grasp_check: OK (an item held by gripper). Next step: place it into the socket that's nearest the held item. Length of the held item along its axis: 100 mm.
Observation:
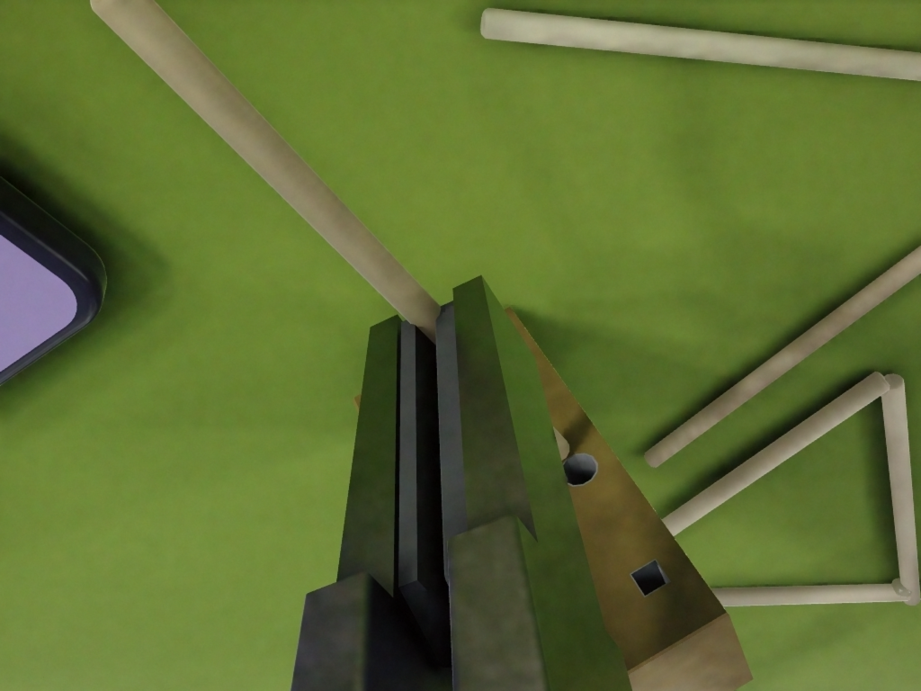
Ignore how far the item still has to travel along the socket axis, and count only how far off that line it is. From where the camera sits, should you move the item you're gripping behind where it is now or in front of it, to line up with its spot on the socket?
In front

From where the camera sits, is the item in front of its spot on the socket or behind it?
behind

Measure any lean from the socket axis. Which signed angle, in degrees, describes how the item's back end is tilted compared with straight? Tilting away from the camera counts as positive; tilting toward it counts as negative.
-9°

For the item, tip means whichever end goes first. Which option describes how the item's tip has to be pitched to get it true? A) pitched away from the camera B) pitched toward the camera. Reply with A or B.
B

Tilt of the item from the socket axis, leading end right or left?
right
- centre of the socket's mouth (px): (578, 469)
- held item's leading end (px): (558, 451)
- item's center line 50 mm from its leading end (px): (406, 295)
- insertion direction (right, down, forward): [0.36, 0.64, 0.68]
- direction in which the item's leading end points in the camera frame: [0.44, 0.46, 0.77]

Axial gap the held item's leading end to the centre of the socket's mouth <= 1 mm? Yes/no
yes
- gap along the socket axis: 1 mm
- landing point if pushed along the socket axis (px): (559, 453)
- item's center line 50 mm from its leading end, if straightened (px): (442, 226)
